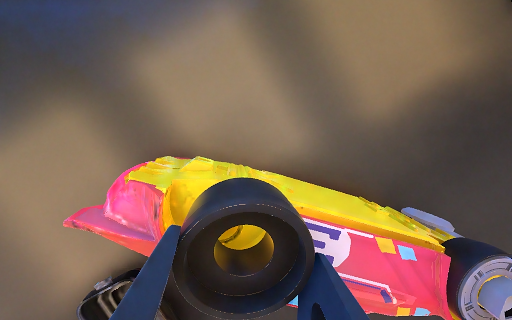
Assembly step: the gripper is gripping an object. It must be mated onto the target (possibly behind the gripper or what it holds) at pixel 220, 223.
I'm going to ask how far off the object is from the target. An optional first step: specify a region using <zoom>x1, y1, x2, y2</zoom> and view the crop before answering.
<zoom>190, 140, 370, 320</zoom>
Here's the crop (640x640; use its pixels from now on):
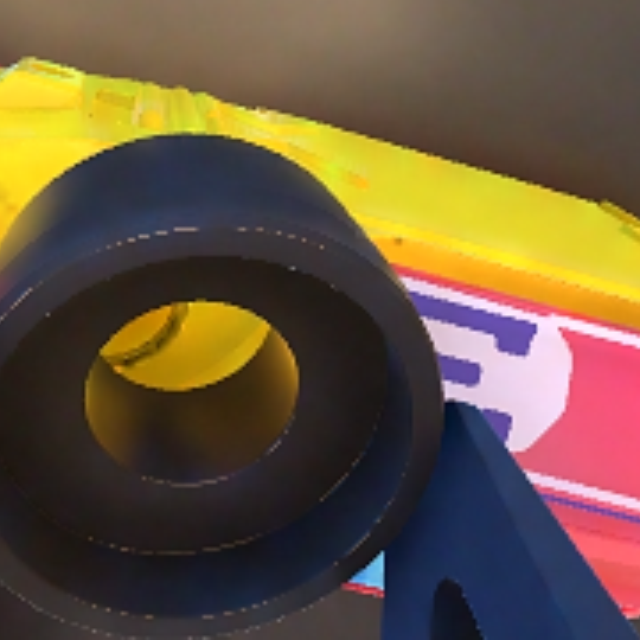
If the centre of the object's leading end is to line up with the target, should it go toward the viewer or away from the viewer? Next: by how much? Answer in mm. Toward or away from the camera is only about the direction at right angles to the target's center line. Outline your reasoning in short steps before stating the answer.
Leading end at [181, 309], target at [108, 296]
Gap along the axis ≈ 5.9 mm
Pushed straight on, it lands at [179, 289]
Its miss has a component of 4.2 px toward the viewer
Scale that way ≈ 7.9 px/mm
Offset = 4.2 / 7.9 = 0.5 mm
Answer: Away, 0.5 mm
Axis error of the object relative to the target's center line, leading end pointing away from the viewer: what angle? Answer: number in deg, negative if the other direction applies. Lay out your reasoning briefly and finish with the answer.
If it were straight, the object would be seen about 23° from end-on
It's seen about 33° from end-on
Its rear end leans 33 - 23 = 10° away from the viewer, so its leading end points toward the viewer
Answer: -10
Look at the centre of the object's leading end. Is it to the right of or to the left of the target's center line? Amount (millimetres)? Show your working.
Leading end at [181, 309], target at [108, 296]
Gap along the axis ≈ 5.9 mm
Pushed straight on, it lands at [179, 289]
Its miss has a component of 71.3 px to the right
Scale that way ≈ 8.32 px/mm
Offset = 71.3 / 8.32 = 8.6 mm
Answer: Right, 8.6 mm
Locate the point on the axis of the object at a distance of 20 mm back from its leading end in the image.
[197, 428]
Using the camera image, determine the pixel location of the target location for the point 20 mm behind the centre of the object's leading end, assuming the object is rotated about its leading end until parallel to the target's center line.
[191, 395]
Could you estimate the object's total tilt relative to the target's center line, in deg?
10°
